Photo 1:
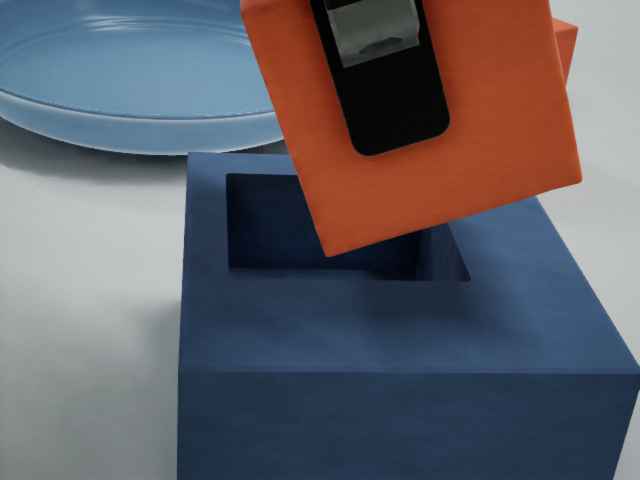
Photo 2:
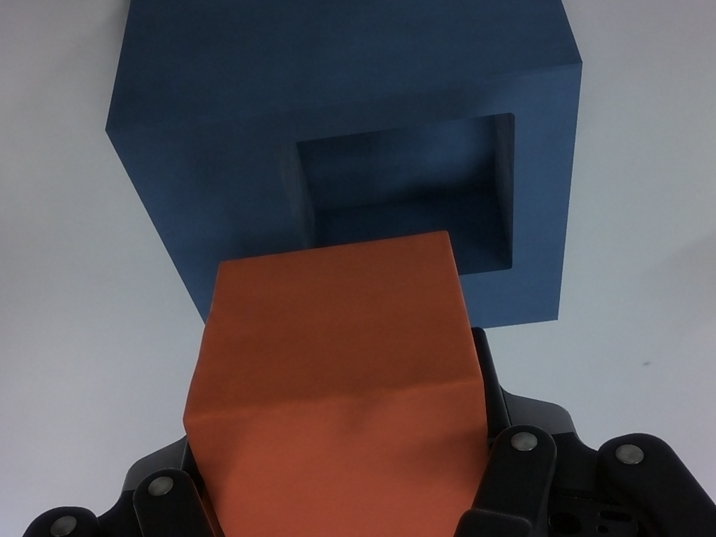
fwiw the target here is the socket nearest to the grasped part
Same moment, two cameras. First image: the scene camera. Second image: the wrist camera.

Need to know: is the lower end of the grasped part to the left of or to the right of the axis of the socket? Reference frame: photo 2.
left
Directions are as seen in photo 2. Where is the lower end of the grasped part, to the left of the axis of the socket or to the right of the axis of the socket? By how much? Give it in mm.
17.5 mm left
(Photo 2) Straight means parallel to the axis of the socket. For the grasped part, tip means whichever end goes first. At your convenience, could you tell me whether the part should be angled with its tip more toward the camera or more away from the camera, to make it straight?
Toward
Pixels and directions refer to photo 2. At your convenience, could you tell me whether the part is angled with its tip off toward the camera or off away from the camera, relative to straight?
Away
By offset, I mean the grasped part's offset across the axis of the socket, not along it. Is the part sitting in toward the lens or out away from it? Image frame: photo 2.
out
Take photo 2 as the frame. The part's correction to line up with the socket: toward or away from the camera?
Toward
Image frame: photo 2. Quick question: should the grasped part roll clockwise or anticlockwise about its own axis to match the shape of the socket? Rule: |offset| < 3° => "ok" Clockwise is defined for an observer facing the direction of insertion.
ok
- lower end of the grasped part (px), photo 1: [431, 169]
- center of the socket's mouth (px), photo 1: [339, 223]
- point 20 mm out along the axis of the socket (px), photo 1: [345, 159]
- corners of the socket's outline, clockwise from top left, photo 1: [225, 172], [429, 179], [472, 281], [228, 277]
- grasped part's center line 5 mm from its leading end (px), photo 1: [426, 152]
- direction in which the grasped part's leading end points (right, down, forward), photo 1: [0.27, 0.83, 0.48]
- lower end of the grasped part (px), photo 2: [350, 340]
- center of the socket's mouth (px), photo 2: [403, 213]
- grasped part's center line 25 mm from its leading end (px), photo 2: [352, 400]
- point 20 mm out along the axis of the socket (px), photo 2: [410, 270]
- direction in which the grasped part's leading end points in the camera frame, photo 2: [-0.03, -0.53, 0.85]
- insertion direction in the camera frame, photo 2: [-0.05, -0.79, 0.61]
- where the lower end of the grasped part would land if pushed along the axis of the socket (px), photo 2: [346, 264]
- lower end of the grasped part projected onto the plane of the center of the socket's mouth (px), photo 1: [417, 258]
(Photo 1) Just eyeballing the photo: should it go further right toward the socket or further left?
It should go further left.
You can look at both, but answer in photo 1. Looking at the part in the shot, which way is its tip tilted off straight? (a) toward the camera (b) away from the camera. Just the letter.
b
